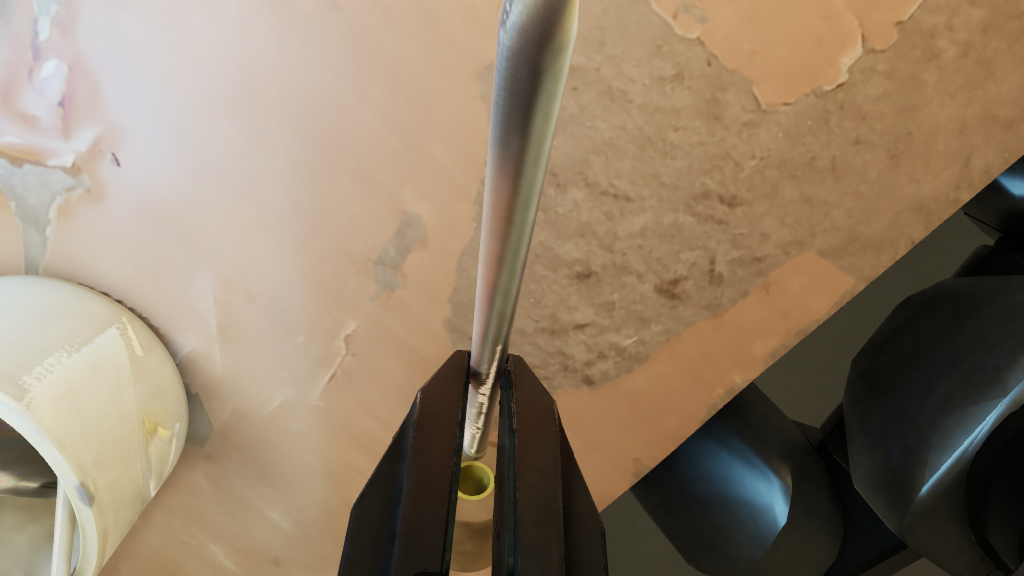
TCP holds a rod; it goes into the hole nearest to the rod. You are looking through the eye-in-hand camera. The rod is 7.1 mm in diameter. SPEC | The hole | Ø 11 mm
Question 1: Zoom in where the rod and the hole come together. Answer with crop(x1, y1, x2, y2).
crop(370, 330, 570, 530)
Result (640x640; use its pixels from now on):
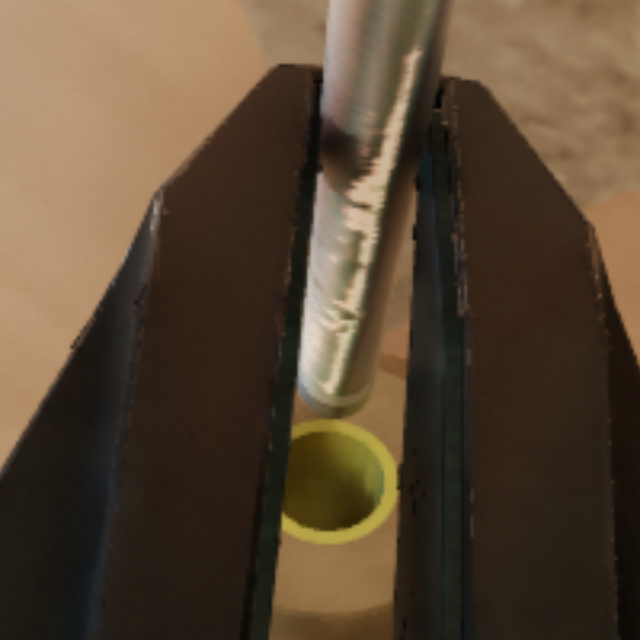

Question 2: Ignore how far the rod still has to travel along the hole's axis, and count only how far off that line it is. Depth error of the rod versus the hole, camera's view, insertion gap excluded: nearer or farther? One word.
farther

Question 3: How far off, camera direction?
1.5 mm too far from the camera.

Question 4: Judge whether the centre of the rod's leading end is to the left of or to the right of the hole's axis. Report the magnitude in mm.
left, 0.2 mm

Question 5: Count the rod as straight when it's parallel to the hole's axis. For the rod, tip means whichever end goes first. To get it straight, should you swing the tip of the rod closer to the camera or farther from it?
closer

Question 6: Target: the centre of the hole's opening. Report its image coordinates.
(326, 480)

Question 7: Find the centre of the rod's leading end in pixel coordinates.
(335, 379)

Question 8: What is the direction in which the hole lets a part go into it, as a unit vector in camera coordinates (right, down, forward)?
[-0.10, 0.75, 0.65]

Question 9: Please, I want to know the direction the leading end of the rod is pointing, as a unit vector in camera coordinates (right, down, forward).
[-0.08, 0.43, 0.90]

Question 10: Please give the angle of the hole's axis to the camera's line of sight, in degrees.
34 deg

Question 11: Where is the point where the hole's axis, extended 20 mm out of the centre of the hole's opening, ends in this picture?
(340, 350)

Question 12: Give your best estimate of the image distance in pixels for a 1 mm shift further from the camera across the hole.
9.1

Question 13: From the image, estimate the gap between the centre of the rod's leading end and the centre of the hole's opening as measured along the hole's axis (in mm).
13.7 mm

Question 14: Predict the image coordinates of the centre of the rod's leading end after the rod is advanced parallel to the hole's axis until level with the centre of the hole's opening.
(326, 466)

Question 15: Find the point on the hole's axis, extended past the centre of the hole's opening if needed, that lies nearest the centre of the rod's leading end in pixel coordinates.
(336, 393)
